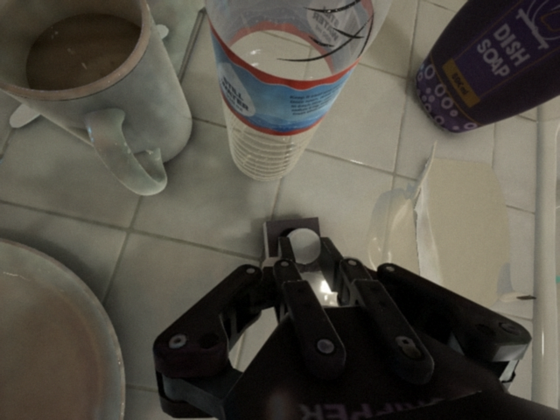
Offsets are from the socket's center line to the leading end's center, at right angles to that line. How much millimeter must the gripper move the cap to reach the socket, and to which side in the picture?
5 mm to the left
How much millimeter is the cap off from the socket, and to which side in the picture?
5 mm to the right
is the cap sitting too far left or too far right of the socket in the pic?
too far right
